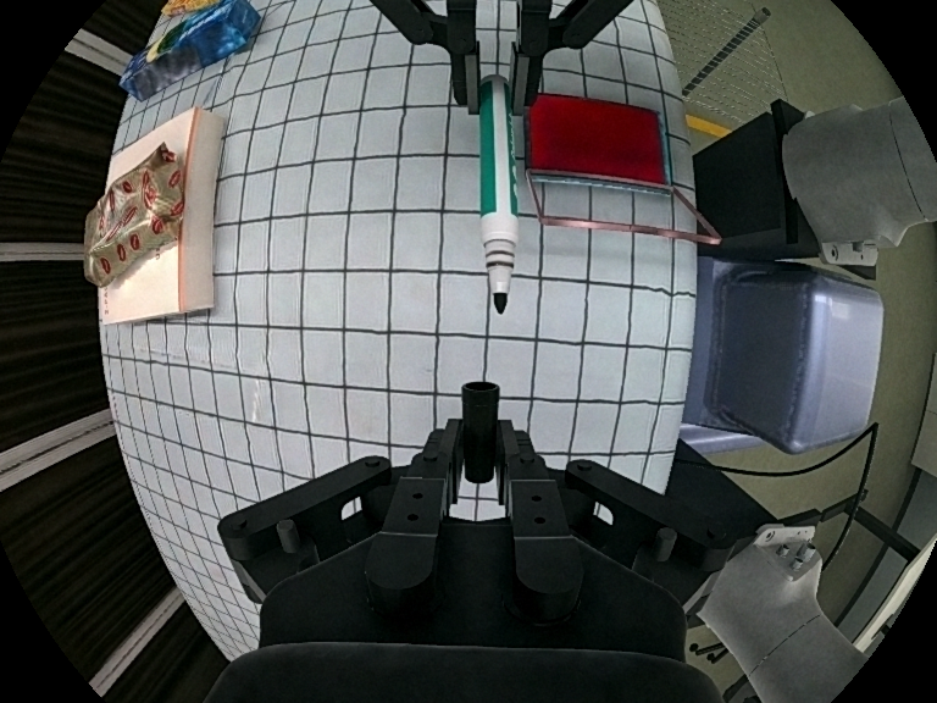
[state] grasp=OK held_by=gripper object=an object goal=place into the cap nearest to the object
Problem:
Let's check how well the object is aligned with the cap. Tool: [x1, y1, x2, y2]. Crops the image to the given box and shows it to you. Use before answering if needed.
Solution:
[410, 220, 600, 410]
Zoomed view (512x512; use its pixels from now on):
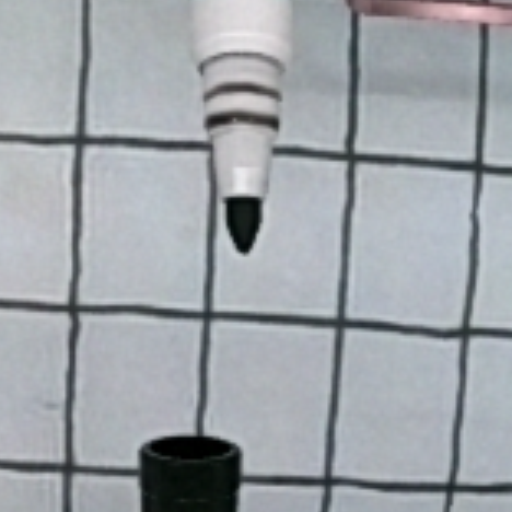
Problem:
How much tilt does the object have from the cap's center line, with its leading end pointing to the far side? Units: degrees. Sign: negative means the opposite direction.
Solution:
-16
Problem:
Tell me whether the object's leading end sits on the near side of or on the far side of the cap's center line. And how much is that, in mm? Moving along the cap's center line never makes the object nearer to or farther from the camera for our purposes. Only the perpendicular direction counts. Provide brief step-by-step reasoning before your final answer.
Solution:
Leading end at (243,253), cap at (190,447)
Gap along the axis ≈ 30.3 mm
Pushed straight in, it lands at (239,454)
Its miss has a component of 6.2 px to the near side
Scale that way ≈ 1.8 px/mm
Offset = 6.2 / 1.8 = 3.4 mm
Answer: near side, 3.4 mm
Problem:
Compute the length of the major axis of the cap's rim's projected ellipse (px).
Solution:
82 px
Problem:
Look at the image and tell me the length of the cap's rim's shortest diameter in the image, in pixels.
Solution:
22 px
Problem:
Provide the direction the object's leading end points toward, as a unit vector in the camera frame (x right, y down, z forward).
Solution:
[-0.01, 0.99, -0.11]
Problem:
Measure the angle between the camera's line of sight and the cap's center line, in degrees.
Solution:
74°
